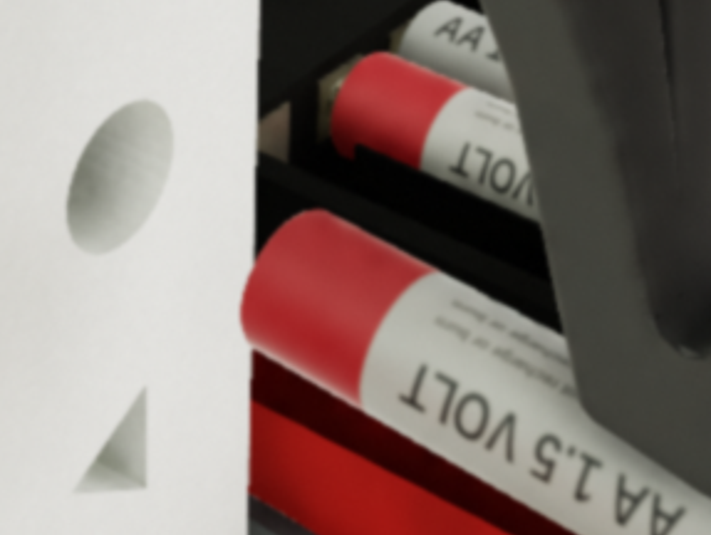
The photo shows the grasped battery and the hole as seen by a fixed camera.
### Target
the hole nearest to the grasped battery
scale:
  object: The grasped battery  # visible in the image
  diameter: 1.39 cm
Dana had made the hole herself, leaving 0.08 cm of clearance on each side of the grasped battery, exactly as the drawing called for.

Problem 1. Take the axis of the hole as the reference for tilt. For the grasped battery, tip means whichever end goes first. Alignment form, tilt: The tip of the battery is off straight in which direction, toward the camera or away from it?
The tip is off straight by 2° toward the camera.

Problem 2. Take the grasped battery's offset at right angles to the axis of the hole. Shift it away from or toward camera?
Away

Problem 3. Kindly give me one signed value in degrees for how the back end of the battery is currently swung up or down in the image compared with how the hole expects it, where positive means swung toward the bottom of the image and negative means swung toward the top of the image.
+3°
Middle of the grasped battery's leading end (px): [273, 270]
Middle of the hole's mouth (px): [121, 177]
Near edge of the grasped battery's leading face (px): [242, 256]
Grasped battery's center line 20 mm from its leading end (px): [454, 370]
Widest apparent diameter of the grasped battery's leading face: 146 px
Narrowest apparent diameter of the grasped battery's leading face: 67 px
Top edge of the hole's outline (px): [156, 102]
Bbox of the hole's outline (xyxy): [66, 100, 173, 254]
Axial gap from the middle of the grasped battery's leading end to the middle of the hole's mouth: 19.7 mm
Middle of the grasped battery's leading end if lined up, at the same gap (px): [285, 254]
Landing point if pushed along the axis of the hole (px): [109, 192]
